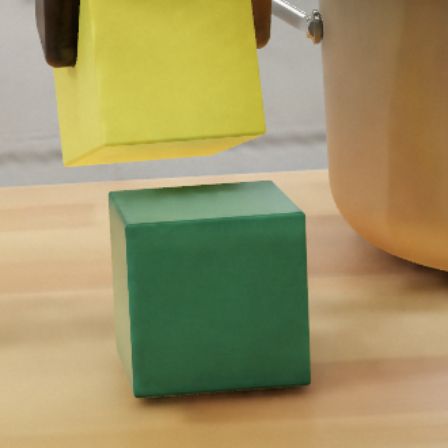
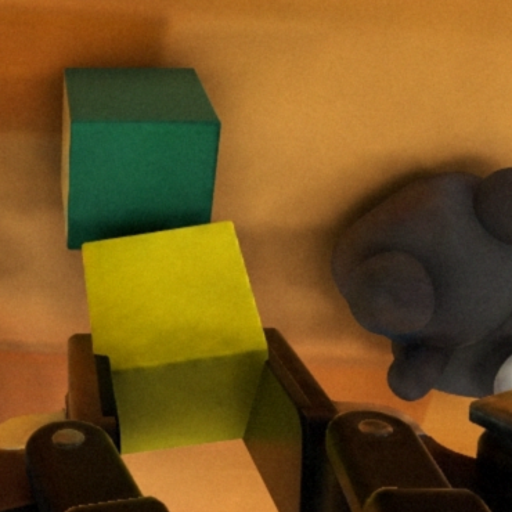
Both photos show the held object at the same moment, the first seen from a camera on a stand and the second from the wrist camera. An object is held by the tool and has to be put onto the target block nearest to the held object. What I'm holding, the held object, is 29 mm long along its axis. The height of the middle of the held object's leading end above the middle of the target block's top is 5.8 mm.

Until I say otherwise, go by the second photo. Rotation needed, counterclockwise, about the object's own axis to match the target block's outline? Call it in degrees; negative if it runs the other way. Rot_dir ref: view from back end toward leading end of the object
-11
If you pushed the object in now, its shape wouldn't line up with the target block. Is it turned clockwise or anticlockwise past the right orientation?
It's turned anticlockwise past it.
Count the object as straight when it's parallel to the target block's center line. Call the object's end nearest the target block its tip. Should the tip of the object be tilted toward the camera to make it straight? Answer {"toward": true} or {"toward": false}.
{"toward": false}
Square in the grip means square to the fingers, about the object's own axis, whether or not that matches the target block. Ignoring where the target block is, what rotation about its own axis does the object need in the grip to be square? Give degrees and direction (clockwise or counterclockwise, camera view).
10° clockwise
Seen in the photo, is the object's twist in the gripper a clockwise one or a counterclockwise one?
It's a counterclockwise twist.
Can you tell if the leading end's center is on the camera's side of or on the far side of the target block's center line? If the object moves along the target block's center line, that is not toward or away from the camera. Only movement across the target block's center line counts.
far side
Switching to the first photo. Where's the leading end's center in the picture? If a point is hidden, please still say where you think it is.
(162, 151)
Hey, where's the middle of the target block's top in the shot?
(202, 200)
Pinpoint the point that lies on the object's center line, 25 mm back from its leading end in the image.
(146, 11)
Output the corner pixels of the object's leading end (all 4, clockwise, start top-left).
(62, 167), (104, 146), (268, 133), (213, 155)
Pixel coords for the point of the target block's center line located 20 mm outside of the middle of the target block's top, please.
(197, 82)
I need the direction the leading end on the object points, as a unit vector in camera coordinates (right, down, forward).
[0.10, 0.99, -0.10]
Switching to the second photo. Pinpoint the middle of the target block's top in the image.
(142, 188)
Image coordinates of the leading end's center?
(162, 277)
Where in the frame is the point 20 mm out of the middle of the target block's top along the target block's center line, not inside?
(156, 243)
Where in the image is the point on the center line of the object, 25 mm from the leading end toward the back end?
(183, 385)
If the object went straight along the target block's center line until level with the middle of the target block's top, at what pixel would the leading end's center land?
(158, 260)
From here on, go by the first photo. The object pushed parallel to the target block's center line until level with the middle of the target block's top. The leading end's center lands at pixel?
(163, 183)
